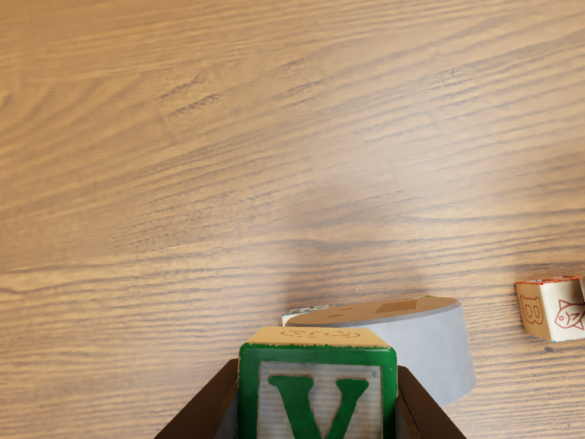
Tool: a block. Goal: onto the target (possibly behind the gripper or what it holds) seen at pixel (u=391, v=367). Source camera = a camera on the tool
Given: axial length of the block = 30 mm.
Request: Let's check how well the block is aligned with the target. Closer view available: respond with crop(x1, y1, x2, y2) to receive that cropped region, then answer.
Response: crop(190, 109, 520, 439)
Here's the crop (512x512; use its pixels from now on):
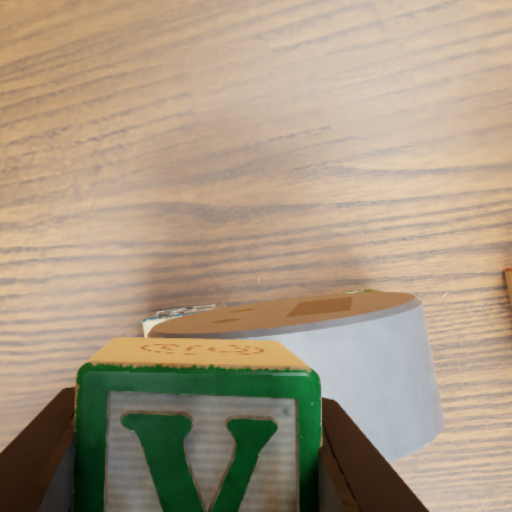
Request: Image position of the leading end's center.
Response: (195, 431)
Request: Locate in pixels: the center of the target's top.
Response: (312, 400)
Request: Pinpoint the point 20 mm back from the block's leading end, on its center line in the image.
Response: (196, 469)
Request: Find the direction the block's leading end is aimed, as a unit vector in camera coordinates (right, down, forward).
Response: [0.05, 0.15, 0.99]
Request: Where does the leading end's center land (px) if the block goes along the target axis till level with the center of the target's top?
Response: (196, 382)
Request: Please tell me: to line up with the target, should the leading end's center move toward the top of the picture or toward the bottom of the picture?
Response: Down
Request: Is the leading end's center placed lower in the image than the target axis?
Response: No
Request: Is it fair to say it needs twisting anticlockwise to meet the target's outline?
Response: Yes
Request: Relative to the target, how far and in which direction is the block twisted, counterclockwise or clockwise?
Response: It's twisted 9° clockwise.
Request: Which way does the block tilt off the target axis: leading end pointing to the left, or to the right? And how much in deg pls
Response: 1° left
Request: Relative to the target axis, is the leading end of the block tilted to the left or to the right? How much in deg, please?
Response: 1° left
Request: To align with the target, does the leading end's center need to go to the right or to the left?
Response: Right
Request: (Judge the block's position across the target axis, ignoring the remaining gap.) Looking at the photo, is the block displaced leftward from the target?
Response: Yes
